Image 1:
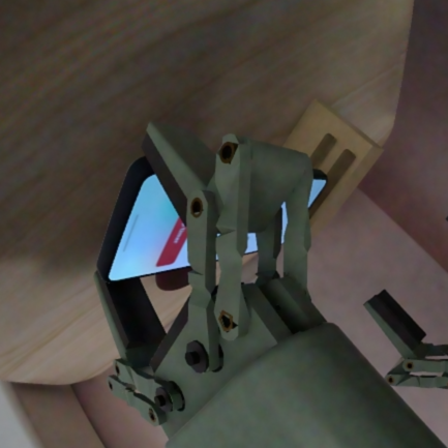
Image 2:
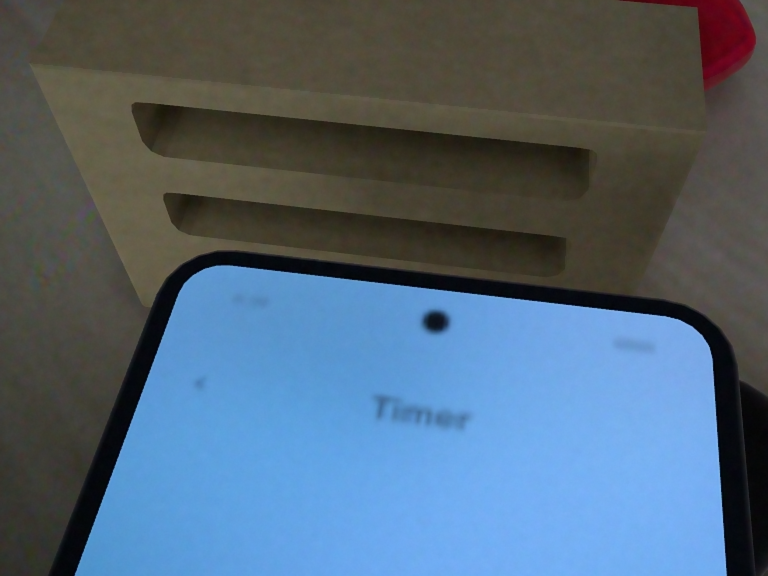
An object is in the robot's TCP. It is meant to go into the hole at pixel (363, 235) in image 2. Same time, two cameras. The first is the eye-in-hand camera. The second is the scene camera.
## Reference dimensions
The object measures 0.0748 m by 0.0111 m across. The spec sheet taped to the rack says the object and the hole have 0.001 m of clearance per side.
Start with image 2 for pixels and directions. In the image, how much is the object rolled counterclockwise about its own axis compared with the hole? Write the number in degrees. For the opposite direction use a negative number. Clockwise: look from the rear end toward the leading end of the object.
1
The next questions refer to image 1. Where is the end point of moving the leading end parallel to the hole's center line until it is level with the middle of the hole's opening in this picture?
(320,207)
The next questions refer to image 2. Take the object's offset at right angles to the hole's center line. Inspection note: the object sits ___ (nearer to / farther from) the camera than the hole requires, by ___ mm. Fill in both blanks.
Nearer to, 32.8 mm
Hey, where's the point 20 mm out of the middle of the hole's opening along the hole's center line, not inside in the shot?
(345,325)
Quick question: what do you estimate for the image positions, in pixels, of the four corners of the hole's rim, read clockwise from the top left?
(160,191), (574,238), (561,279), (175,233)
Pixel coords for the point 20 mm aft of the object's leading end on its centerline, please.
(423,422)
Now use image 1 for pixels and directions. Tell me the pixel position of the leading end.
(301,209)
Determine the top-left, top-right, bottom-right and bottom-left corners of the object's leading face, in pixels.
(320,172), (329,180), (284,243), (276,235)
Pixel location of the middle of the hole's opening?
(308,170)
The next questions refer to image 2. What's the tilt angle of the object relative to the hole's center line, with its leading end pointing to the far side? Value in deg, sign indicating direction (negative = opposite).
1
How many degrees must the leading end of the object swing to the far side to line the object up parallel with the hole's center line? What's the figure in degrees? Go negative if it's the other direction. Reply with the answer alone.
-1
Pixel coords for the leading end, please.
(443,290)
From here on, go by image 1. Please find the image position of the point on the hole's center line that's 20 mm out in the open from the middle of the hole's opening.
(296,169)
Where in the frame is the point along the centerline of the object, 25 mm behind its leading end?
(284,211)
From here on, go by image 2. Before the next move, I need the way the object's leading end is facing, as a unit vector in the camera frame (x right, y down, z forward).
[0.16, -0.81, 0.56]
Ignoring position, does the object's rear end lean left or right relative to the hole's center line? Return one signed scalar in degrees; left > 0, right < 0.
1
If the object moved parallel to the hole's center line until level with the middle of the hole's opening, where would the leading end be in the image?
(465,128)
